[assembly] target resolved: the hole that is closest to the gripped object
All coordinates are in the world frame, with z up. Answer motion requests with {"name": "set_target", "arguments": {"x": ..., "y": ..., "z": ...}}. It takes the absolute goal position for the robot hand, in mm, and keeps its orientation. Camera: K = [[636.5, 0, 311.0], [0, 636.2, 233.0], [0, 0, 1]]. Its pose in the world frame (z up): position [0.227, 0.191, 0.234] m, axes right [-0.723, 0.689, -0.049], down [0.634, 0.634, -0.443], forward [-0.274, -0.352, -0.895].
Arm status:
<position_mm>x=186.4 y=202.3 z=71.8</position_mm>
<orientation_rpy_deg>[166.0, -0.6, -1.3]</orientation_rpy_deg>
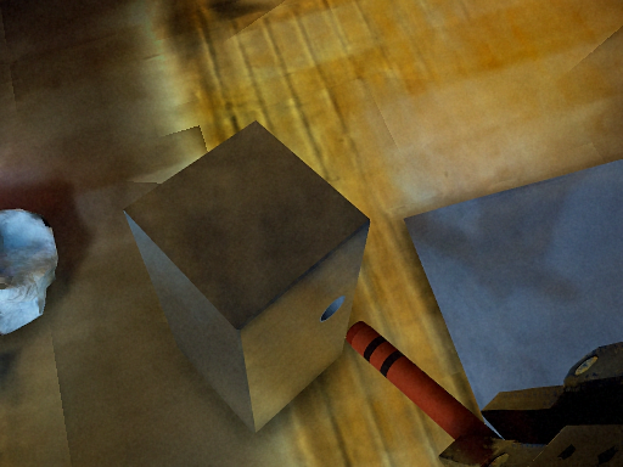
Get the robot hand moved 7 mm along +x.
{"name": "set_target", "arguments": {"x": 193.4, "y": 202.3, "z": 71.8}}

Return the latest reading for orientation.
[166.0, -0.6, -1.3]
